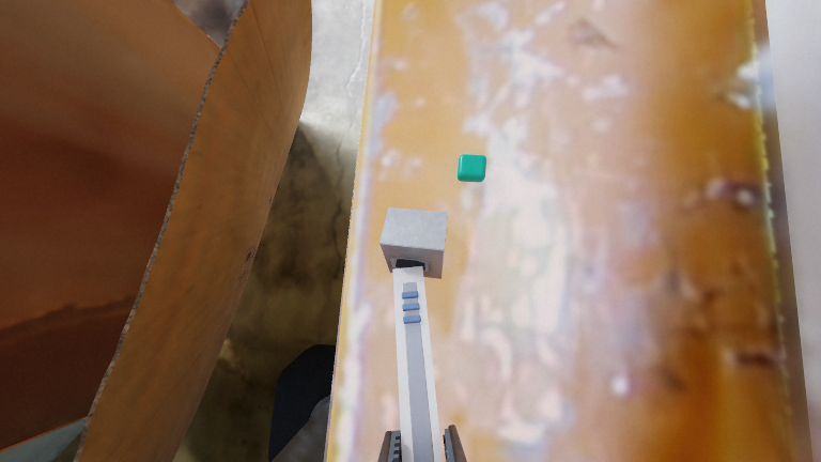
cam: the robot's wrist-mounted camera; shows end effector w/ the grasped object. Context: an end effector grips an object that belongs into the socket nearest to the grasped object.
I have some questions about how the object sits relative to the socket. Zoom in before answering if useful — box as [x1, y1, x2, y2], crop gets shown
[320, 240, 470, 390]
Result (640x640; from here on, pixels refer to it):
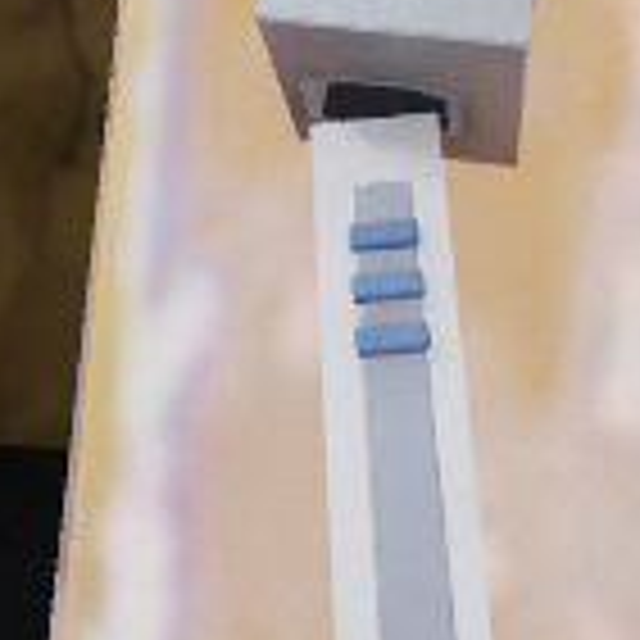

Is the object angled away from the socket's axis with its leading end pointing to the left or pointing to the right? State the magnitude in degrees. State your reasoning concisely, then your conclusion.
Leading end at (376, 132)
50 mm back along its center line: (407, 494)
If it were straight, that would be at (313, 491)
The difference has a component of 92.2 px to the right
At about 7.83 px/mm, that's 92.2 / 7.83 = 11.8 mm
Its back end leans asin(11.8 / 50) = 14° that way, so its leading end points to the left
Final answer: left, 14°

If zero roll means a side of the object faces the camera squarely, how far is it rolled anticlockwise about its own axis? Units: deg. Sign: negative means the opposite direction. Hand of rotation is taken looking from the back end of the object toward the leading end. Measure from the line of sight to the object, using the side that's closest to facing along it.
2

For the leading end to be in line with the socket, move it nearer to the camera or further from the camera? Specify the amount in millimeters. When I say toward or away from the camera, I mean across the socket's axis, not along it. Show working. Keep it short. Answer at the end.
Leading end at (376, 132), socket at (381, 108)
Gap along the axis ≈ 5.0 mm
Pushed straight in, it lands at (381, 103)
Its miss has a component of 5.0 px nearer to the camera
Scale that way ≈ 2.6 px/mm
Offset = 5.0 / 2.6 = 1.9 mm
Final answer: further, 1.9 mm

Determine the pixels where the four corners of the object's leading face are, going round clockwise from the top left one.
(310, 125), (437, 112), (438, 139), (318, 151)

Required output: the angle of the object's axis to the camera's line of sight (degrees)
66°

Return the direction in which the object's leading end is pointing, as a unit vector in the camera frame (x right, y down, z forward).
[-0.08, -0.84, 0.54]
